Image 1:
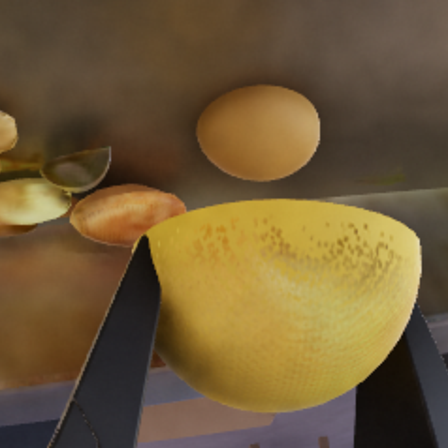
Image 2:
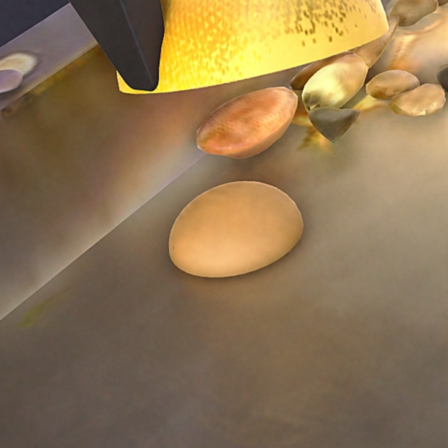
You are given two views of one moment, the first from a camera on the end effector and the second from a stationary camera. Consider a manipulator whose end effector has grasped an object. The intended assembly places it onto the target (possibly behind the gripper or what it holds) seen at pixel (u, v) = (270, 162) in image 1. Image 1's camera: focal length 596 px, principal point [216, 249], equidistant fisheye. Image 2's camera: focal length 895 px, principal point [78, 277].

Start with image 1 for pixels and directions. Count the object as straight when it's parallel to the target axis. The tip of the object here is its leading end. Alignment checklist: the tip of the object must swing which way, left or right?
left
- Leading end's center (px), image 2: [244, 60]
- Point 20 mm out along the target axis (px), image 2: [215, 122]
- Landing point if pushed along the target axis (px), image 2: [262, 184]
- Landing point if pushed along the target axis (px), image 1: [244, 151]
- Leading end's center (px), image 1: [277, 263]
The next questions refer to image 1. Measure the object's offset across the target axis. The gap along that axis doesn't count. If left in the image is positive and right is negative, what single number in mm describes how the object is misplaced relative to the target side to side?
+5.2 mm
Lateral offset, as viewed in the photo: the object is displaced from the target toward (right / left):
Left
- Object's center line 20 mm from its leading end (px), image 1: [274, 360]
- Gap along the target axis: 32.1 mm
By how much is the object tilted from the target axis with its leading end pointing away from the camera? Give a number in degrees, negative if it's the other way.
-10
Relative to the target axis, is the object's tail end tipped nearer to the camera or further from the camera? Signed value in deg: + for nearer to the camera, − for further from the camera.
-10
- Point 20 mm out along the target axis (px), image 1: [291, 227]
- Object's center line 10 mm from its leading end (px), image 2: [235, 13]
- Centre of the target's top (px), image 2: [228, 196]
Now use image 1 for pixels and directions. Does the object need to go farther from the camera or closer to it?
Farther from the camera, by 6.7 mm.
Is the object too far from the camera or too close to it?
Too close to the camera, by 6.7 mm.
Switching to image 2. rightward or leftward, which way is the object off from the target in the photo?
rightward
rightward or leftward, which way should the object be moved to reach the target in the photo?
leftward
